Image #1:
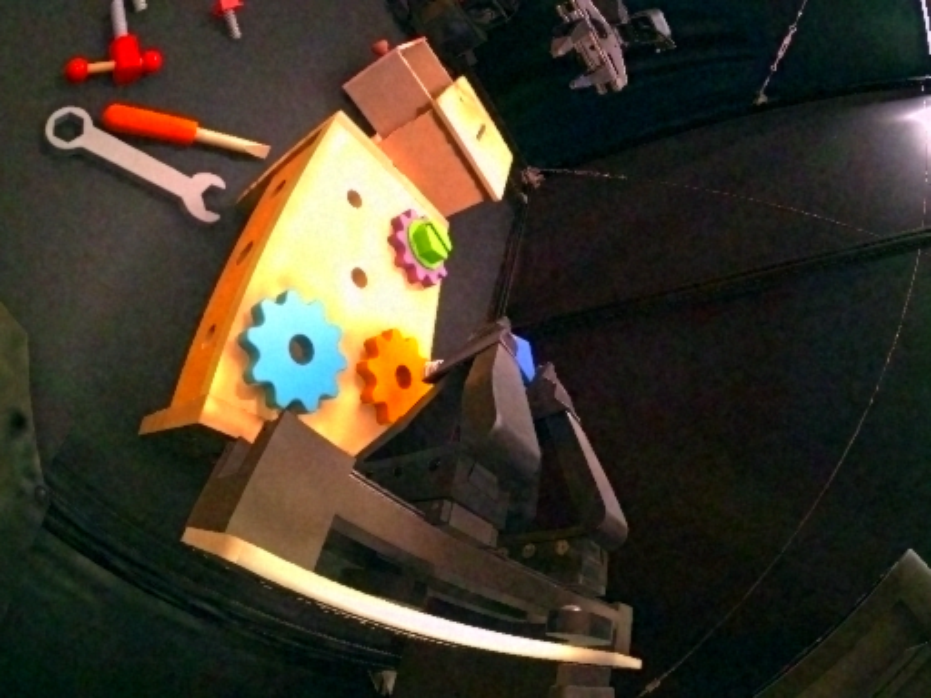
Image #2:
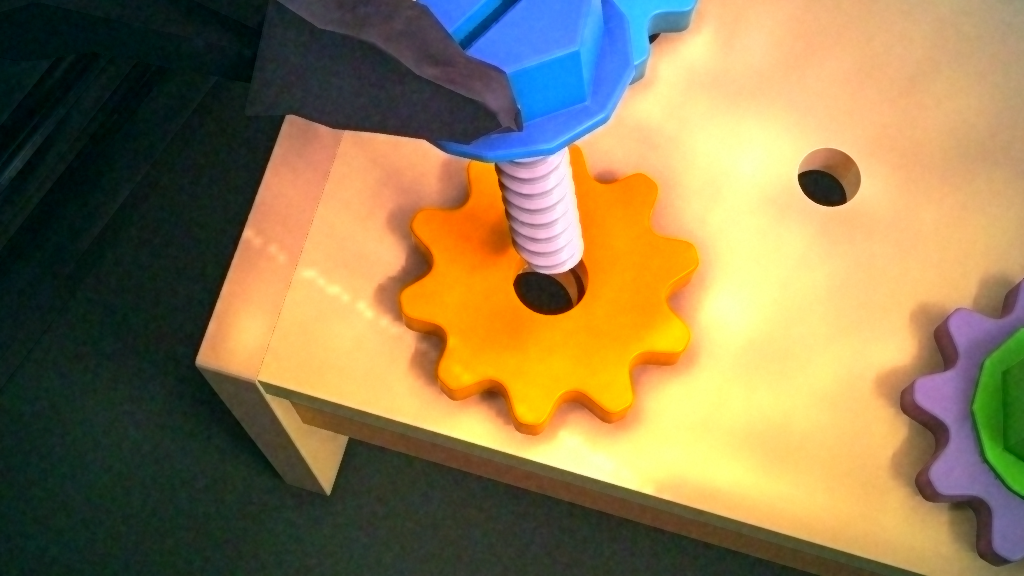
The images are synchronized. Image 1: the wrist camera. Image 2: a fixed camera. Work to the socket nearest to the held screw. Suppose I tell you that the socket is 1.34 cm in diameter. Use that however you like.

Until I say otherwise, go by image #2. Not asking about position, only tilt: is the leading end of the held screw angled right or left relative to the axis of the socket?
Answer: right
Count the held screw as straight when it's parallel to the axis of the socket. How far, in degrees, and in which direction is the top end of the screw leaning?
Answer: 10° to the left
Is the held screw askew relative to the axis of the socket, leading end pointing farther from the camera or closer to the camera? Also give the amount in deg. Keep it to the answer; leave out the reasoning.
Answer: closer, 15°
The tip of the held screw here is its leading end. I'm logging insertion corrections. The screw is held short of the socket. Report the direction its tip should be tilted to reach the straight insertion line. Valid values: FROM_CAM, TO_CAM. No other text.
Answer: FROM_CAM
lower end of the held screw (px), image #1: (427,372)
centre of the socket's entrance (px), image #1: (403,377)
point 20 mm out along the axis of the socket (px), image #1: (433,370)
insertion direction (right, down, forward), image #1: [-0.84, 0.20, 0.51]
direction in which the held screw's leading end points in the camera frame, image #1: [-0.66, 0.10, 0.74]
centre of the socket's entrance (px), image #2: (550,278)
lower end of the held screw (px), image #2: (552,249)
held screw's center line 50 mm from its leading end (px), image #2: (514,50)
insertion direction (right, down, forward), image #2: [-0.01, 0.29, 0.96]
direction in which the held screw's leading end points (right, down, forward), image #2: [0.13, 0.53, 0.84]
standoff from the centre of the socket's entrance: 16.1 mm
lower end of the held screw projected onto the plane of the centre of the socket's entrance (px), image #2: (548,278)
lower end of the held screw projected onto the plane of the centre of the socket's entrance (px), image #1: (403,377)
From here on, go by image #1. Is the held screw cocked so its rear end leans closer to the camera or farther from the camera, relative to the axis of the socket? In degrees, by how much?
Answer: closer, 17°
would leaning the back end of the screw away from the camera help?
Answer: yes
